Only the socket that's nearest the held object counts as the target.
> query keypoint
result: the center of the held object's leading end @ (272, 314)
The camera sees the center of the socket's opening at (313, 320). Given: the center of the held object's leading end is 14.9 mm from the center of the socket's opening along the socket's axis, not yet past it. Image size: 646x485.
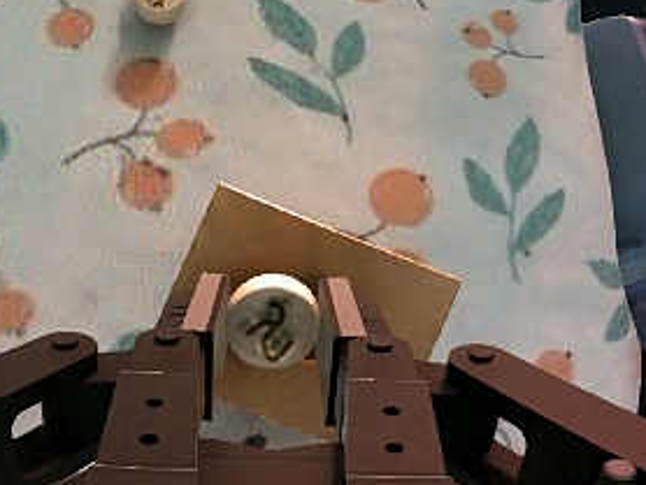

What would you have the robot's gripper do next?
Tilt the held object's rear end 12° up in the image, pivoting on its leading end. Move the held object 11.2 mm right and 4.4 mm down in the image. Then slide it straight in.
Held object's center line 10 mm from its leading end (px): (272, 329)
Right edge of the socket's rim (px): (359, 318)
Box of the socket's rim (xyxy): [266, 274, 359, 364]
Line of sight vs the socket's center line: 11°
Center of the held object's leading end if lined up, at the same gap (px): (315, 329)
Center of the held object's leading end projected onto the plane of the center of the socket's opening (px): (273, 305)
